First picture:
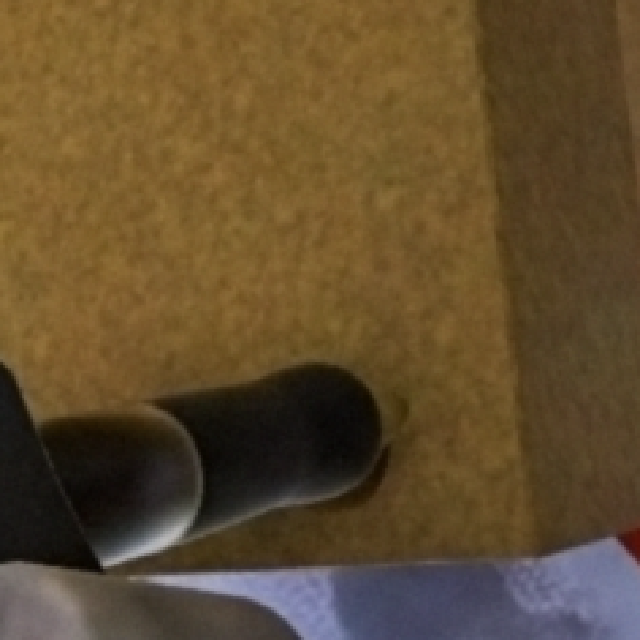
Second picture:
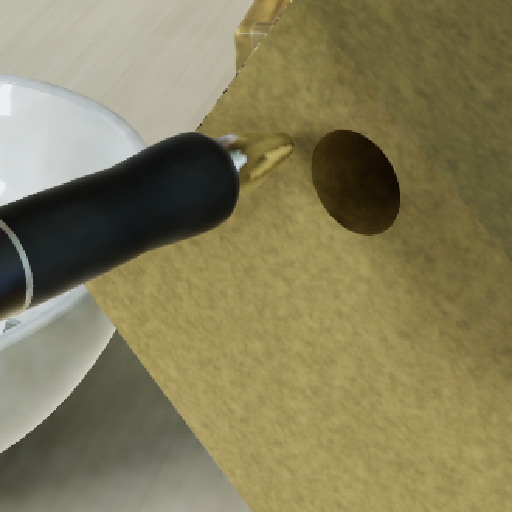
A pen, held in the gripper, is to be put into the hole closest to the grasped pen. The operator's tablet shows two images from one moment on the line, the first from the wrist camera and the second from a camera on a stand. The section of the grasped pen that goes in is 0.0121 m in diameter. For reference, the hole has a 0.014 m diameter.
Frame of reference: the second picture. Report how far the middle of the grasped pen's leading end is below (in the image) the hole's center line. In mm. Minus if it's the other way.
-8.5

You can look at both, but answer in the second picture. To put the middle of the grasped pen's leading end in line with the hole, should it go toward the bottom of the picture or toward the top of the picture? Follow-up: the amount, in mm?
Down, 8.5 mm

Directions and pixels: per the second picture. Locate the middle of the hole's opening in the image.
[354, 183]

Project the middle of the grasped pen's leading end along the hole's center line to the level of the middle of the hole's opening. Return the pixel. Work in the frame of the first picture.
[407, 407]

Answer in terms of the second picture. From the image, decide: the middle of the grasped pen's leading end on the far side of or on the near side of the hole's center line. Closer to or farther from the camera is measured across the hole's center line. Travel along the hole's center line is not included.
Far side

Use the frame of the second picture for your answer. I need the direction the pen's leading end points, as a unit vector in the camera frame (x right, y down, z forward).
[0.73, -0.36, 0.58]

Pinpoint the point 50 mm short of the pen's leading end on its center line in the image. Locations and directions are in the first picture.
[111, 484]

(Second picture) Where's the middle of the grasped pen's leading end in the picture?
[286, 143]

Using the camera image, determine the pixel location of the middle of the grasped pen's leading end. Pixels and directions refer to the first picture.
[396, 408]

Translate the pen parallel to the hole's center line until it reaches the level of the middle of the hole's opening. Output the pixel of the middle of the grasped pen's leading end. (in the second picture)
[297, 137]

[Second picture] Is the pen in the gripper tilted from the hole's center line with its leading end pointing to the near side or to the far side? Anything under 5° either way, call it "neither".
neither

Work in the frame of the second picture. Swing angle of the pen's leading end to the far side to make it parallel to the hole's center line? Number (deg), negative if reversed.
-2

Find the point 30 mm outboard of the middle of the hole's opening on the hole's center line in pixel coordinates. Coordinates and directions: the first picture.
[151, 470]

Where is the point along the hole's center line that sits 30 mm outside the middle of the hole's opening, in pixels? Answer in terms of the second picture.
[185, 282]

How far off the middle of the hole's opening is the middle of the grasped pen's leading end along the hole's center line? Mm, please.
2.1 mm

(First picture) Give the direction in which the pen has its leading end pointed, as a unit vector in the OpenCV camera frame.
[0.47, -0.01, 0.88]

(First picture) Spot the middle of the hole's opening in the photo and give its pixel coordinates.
[328, 444]

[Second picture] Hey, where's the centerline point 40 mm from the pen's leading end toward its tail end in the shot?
[43, 245]
